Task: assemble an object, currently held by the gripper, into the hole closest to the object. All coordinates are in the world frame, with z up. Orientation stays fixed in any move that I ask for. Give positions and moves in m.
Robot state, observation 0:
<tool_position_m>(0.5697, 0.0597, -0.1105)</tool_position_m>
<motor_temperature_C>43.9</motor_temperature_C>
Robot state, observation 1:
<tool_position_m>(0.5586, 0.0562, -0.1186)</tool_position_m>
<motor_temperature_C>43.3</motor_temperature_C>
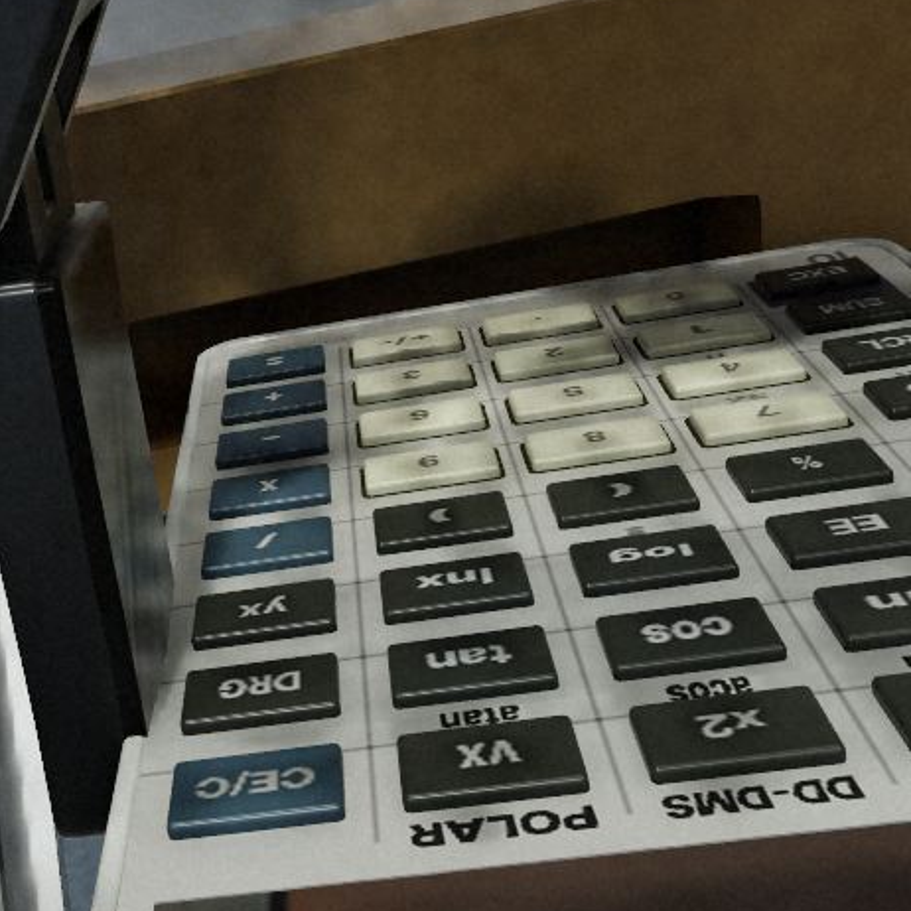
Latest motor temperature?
43.3 C
